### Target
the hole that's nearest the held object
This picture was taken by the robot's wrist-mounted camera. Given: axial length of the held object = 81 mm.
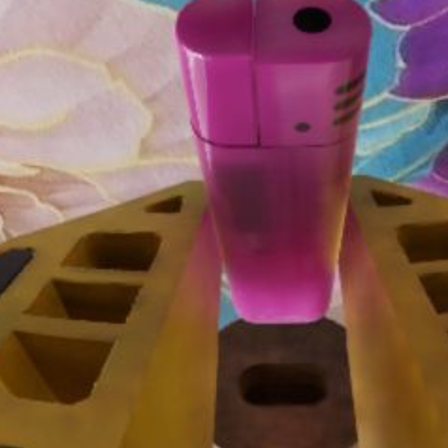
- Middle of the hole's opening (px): [283, 384]
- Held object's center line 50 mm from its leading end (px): [277, 181]
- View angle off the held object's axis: 19°
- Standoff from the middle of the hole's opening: 20.7 mm
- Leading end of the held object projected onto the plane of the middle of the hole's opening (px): [283, 347]
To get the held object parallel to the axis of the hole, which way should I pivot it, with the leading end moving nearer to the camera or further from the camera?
Nearer
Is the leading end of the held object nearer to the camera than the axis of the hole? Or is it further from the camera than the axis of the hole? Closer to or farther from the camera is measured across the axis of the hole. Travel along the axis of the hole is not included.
Further
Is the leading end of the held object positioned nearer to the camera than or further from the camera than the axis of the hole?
Further
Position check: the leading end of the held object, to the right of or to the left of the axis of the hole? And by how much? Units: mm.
Right, 0.4 mm
